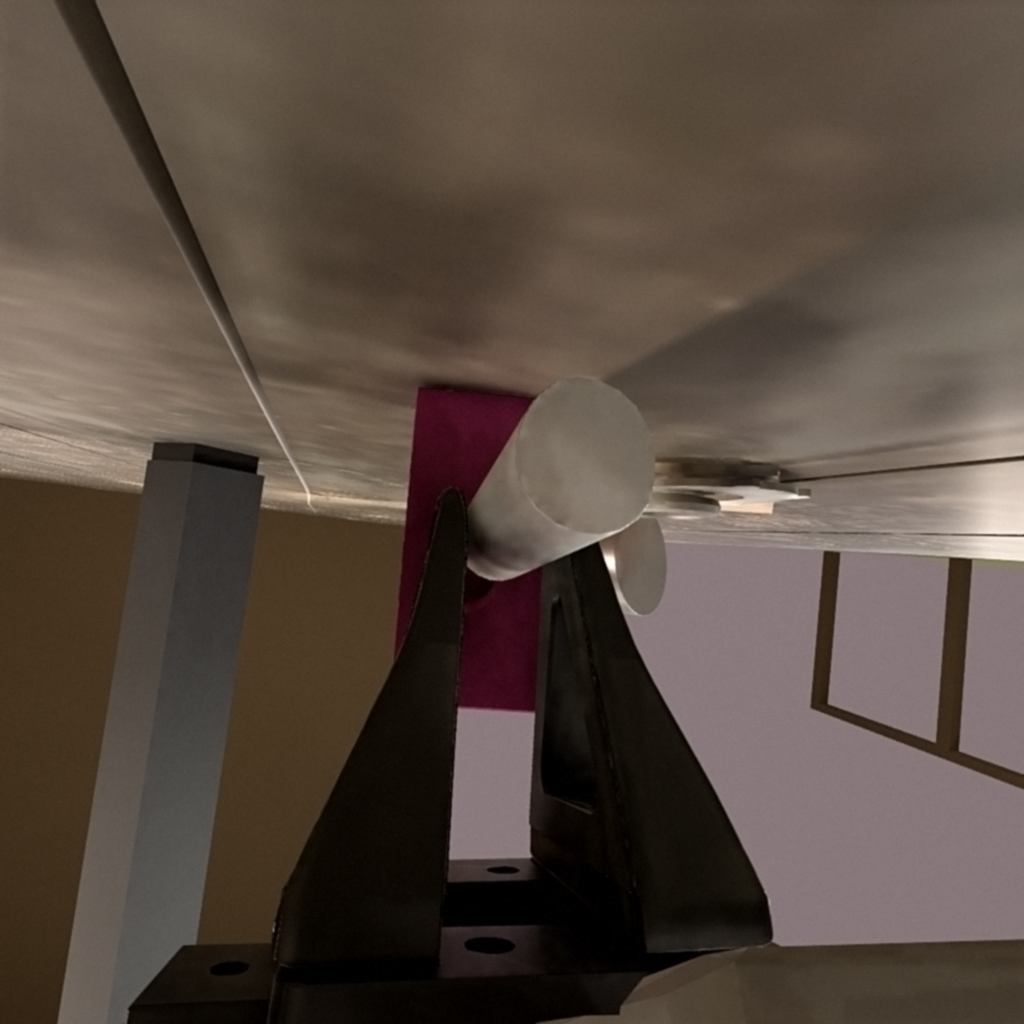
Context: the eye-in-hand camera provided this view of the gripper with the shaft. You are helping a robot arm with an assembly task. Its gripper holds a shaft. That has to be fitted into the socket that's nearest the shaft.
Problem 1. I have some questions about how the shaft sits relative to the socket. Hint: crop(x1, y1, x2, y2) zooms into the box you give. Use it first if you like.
crop(390, 440, 620, 670)
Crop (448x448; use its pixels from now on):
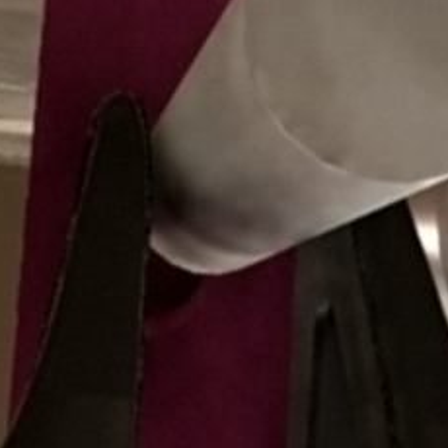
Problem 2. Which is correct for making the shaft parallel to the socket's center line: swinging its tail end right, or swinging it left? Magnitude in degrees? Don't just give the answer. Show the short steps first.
Leading end at (207, 192)
50 mm back along its center line: (336, 89)
If it were straight, that would be at (224, 186)
The difference has a component of 113.7 px right
At about 12.96 px/mm, that's 113.7 / 12.96 = 8.8 mm
Its tail end leans asin(8.8 / 50) = 10° that way, so its leading end points left
Final answer: 10 degrees left
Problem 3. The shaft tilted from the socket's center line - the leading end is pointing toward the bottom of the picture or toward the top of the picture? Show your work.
Leading end at (207, 192)
50 mm back along its center line: (336, 89)
If it were straight, that would be at (224, 186)
The difference has a component of 98.9 px toward the top of the picture
At about 12.98 px/mm, that's 98.9 / 12.98 = 7.6 mm
Its tail end leans asin(7.6 / 50) = 9° that way, so its leading end points toward the bottom of the picture
Final answer: Down
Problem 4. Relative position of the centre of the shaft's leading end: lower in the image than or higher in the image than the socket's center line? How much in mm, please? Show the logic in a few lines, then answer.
Leading end at (207, 192), socket at (138, 258)
Gap along the axis ≈ 17.7 mm
Pushed straight in, it lands at (203, 193)
Its miss has a component of 65.4 px toward the top of the picture
Scale that way ≈ 7.44 px/mm
Offset = 65.4 / 7.44 = 8.8 mm
Final answer: 8.8 mm higher
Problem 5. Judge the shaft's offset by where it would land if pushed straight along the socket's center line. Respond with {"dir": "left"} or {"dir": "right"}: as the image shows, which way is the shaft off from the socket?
{"dir": "right"}
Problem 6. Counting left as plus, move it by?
8.8 mm
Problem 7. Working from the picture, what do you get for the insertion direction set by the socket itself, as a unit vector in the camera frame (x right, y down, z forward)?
[-0.05, 0.05, 1.00]
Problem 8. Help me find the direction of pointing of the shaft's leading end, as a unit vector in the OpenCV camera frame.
[-0.23, 0.20, 0.95]
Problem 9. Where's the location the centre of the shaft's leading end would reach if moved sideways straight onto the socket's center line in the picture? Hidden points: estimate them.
(133, 266)
